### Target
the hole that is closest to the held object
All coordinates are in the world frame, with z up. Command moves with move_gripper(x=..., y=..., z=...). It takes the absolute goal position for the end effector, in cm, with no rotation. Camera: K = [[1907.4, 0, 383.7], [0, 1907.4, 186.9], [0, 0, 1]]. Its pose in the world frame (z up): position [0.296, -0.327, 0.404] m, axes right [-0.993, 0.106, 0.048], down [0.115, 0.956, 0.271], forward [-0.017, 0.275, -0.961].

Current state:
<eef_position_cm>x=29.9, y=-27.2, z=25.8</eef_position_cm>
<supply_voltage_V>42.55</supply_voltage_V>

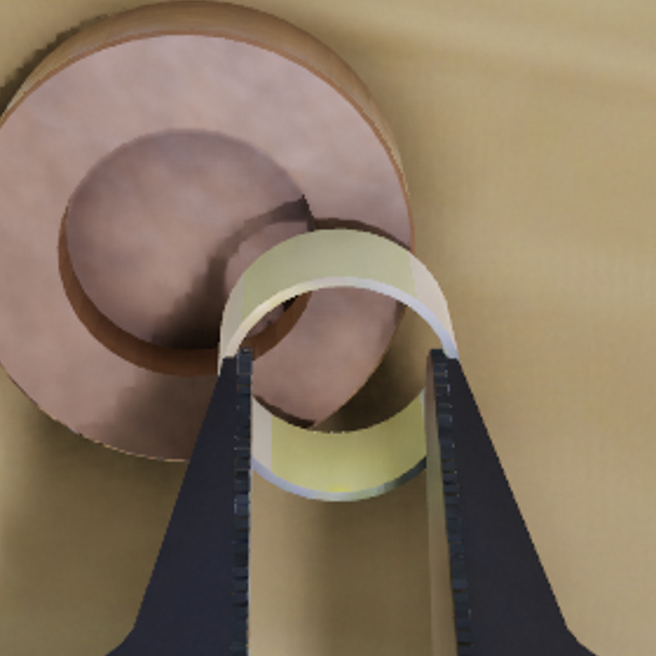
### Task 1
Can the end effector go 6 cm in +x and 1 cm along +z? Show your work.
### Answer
Now at x=29.9, y=-27.2, z=25.8
Move by x=6.0, y=0.0, z=1.0
x: 29.9 + 6.0 = 35.9
y: -27.2 + 0.0 = -27.2
z: 25.8 + 1.0 = 26.8
=> move_gripper(x=35.9, y=-27.2, z=26.8)
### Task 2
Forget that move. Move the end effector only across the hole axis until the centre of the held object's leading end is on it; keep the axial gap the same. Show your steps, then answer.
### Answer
Now at x=29.9, y=-27.2, z=25.8
Move by x=1.2, y=-0.8, z=0.0
x: 29.9 + 1.2 = 31.1
y: -27.2 - 0.8 = -28.0
z: 25.8 + 0.0 = 25.8
=> move_gripper(x=31.1, y=-28.0, z=25.8)
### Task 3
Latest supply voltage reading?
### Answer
42.55 V
